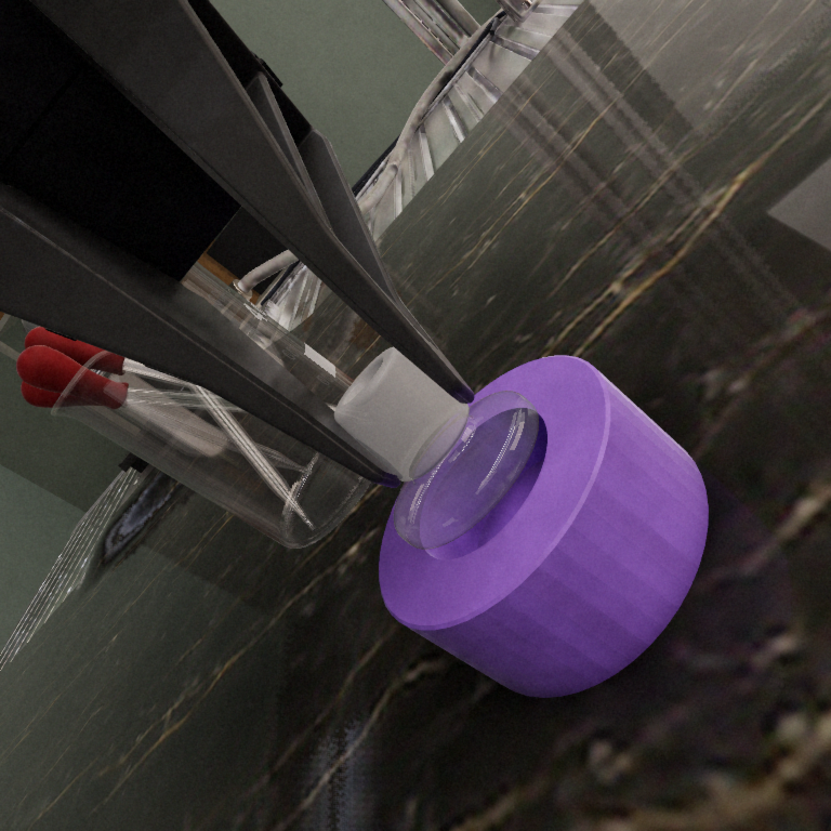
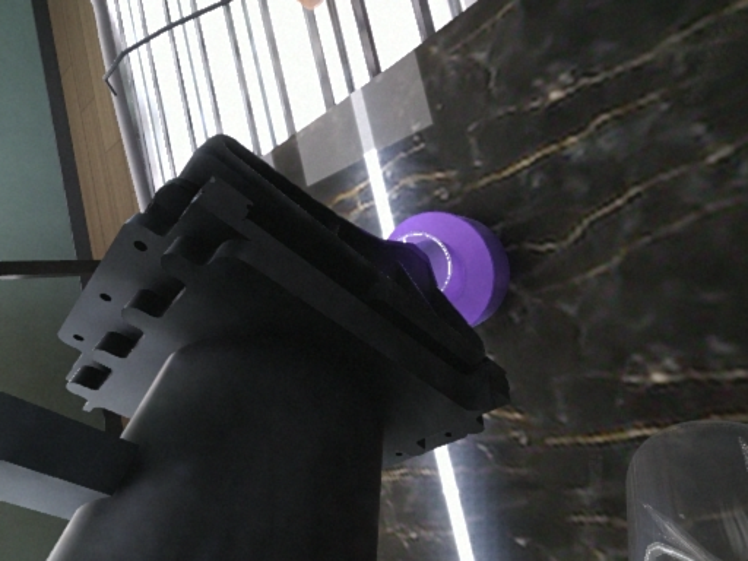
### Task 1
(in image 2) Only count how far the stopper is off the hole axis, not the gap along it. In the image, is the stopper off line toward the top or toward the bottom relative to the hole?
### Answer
Toward the top

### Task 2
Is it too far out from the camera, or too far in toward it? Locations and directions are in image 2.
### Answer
Too far out from the camera, 3.6 mm.

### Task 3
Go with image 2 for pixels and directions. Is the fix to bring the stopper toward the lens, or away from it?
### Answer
Toward the lens, 3.6 mm.

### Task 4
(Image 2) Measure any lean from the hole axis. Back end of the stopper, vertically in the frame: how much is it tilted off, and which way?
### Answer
7.5°, down

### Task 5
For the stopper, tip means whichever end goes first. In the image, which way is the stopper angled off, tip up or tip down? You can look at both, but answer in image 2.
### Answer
Tip up

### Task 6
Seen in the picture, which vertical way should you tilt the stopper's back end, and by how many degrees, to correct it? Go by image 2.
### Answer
Up, 7.5°
